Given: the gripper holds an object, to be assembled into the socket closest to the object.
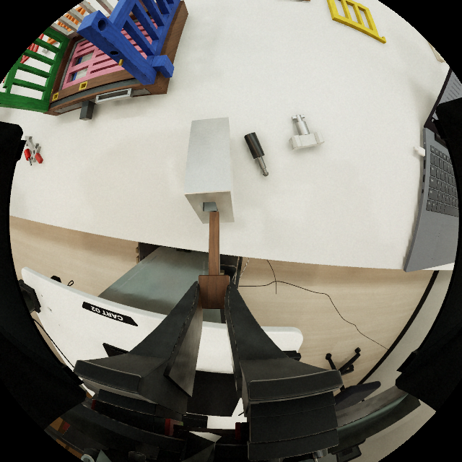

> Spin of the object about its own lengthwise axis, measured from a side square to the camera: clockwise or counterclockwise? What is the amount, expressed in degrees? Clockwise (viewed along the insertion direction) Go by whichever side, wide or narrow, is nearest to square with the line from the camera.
Unclear from this view: probably between 20° clockwise and 10° counterclockwise. I'd look again from closer, or from another side.
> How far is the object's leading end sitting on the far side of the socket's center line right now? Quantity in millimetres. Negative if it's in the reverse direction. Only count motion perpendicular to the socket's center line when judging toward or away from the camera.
7.9
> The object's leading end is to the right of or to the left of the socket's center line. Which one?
Right
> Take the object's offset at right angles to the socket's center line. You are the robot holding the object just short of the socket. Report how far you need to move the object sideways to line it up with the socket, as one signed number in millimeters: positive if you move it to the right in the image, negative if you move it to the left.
-3.7 mm
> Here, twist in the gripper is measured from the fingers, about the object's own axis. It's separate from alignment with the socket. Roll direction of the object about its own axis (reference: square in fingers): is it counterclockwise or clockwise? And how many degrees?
Unclear from this view: somewhere between 17° clockwise and 13° counterclockwise. I'd look again from closer, or from another side.
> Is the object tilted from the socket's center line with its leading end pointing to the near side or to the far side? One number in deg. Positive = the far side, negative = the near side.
0
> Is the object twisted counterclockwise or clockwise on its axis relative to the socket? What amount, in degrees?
Hard to tell from this view: somewhere between 12° clockwise and 19° counterclockwise. A closer look or another angle would help.
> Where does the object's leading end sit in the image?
(214, 212)
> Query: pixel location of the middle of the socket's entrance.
(208, 206)
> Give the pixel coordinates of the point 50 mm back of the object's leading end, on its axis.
(214, 291)
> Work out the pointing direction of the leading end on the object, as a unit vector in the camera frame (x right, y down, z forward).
[-0.02, -0.96, 0.27]
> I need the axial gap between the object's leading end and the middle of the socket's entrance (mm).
0.9 mm
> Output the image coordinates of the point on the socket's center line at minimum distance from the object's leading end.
(208, 208)
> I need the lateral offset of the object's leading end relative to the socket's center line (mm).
8.7 mm
